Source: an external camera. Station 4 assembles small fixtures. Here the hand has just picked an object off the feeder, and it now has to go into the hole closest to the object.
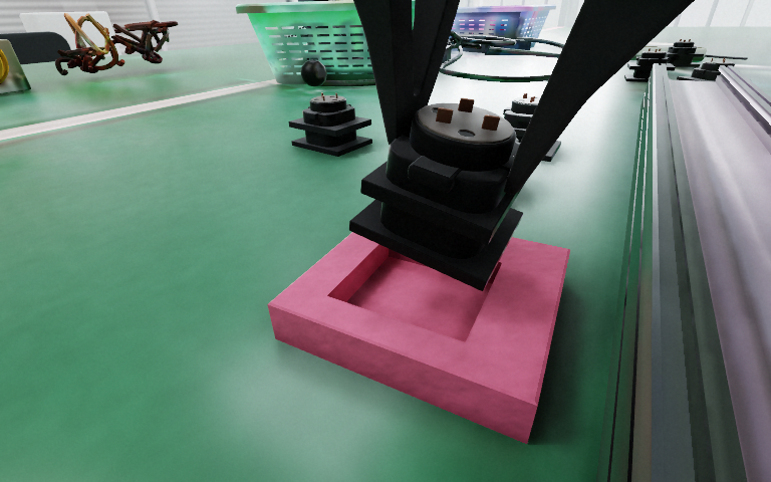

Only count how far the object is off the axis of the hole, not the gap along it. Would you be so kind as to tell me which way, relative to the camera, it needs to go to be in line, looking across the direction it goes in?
Toward the camera

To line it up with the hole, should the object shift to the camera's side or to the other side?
the camera's side

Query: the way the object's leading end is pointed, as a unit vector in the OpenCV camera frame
[-0.11, 0.77, 0.63]

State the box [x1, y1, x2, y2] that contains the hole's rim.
[326, 235, 502, 342]

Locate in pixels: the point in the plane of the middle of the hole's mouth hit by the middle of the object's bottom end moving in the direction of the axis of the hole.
[437, 269]

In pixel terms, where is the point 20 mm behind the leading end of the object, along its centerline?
[452, 172]

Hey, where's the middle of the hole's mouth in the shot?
[419, 278]

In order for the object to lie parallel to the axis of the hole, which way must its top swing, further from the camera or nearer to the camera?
Further

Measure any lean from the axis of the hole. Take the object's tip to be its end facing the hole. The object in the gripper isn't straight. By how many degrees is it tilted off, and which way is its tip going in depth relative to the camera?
7°, tip away from the camera

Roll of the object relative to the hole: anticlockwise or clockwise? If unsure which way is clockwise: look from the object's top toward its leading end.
Clockwise

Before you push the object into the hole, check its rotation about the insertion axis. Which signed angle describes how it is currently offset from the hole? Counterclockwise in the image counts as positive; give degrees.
-2°

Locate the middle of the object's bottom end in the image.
[439, 225]

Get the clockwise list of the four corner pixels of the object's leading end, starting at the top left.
[348, 230], [408, 178], [520, 221], [482, 292]
